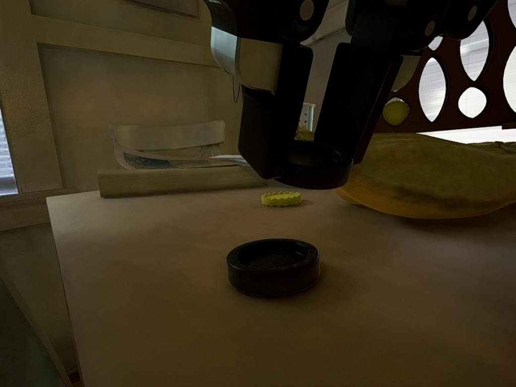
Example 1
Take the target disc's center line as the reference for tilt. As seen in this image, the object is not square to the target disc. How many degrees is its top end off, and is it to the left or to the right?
12 degrees, to the right
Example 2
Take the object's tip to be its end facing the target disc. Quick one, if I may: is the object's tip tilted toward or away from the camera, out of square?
Away
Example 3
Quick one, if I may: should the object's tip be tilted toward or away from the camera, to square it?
Toward
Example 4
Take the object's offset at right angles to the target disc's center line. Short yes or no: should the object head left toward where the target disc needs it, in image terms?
Yes
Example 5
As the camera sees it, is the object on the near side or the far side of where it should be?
the far side
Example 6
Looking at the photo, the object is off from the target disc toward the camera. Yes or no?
No
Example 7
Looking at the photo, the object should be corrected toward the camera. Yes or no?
Yes
